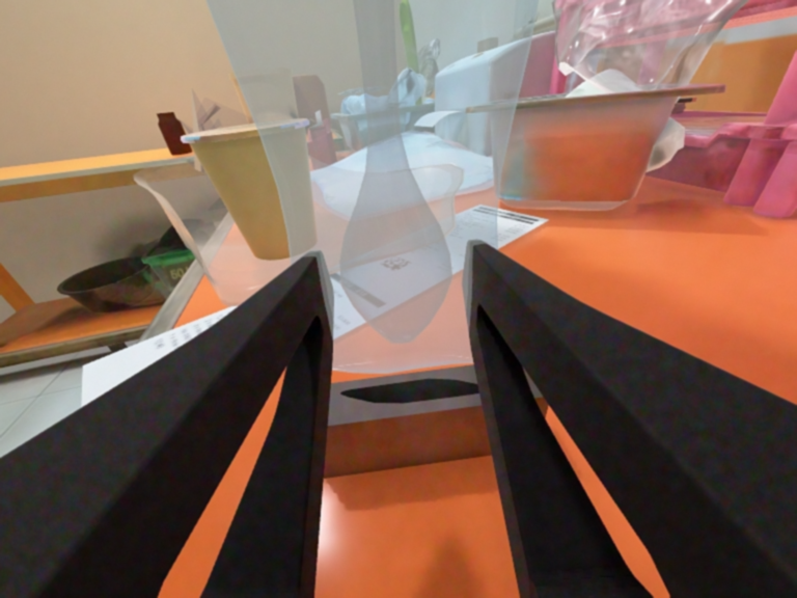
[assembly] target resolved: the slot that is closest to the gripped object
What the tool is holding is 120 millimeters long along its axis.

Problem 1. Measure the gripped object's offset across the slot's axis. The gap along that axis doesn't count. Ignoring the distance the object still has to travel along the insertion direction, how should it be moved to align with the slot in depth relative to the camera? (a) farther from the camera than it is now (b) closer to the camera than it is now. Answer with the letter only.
a
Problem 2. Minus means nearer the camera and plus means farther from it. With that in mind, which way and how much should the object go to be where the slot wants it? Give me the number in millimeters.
+11.0 mm
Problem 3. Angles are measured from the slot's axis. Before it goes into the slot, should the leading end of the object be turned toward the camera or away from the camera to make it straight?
away
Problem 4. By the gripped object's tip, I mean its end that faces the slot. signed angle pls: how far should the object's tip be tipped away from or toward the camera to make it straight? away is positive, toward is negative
+3°
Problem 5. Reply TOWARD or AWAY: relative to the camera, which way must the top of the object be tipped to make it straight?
TOWARD
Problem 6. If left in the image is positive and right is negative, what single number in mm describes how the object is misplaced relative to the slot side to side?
+3.1 mm
